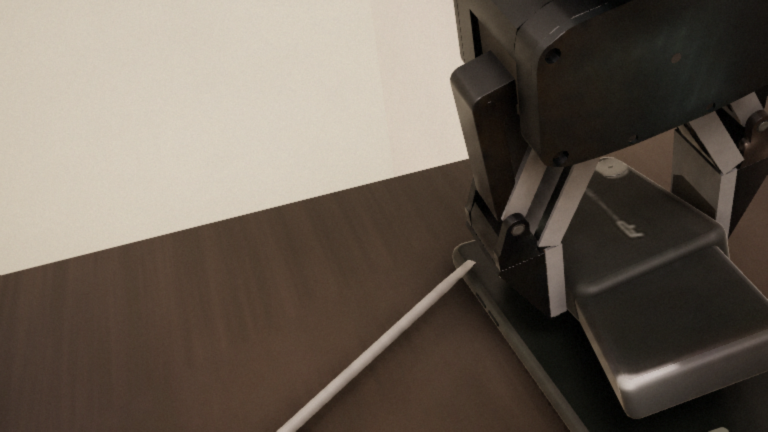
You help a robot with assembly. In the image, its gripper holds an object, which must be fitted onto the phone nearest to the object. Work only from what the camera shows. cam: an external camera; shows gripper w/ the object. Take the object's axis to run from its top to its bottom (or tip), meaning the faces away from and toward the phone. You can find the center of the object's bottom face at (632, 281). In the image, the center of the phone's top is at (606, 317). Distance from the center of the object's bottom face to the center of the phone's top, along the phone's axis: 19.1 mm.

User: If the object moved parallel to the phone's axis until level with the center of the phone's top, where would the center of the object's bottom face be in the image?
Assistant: (631, 323)
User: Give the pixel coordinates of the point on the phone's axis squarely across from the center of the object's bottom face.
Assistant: (606, 275)
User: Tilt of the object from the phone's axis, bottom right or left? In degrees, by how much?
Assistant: Right, 10°
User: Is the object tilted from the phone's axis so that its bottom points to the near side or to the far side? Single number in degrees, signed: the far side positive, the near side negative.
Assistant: 0
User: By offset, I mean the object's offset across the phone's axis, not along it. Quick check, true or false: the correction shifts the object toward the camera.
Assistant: False
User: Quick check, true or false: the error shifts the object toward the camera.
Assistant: True
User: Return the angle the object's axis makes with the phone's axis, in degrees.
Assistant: 10°
